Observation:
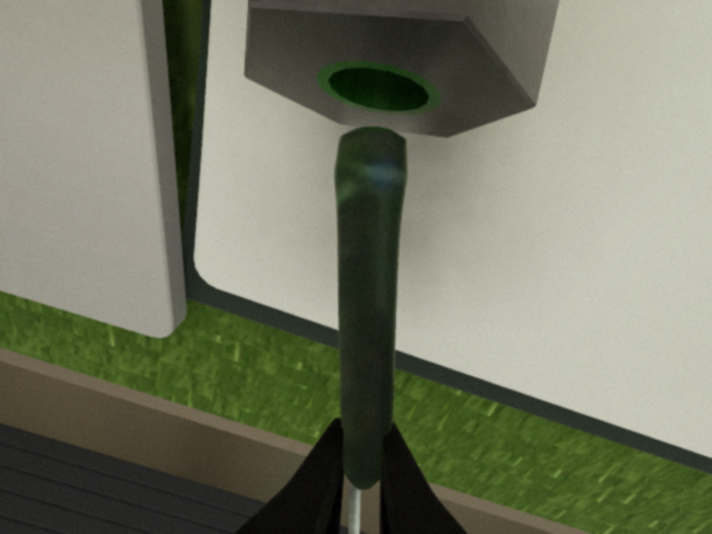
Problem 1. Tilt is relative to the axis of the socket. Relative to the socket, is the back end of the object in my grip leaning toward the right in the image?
Yes

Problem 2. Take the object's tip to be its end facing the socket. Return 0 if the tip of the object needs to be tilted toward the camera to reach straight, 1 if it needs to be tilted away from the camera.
1

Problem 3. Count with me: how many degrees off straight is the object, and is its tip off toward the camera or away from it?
2 degrees, toward the camera.

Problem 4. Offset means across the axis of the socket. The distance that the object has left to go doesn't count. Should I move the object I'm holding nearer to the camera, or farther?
I should move it nearer.

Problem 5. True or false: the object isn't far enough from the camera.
False

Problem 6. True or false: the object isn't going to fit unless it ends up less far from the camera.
True
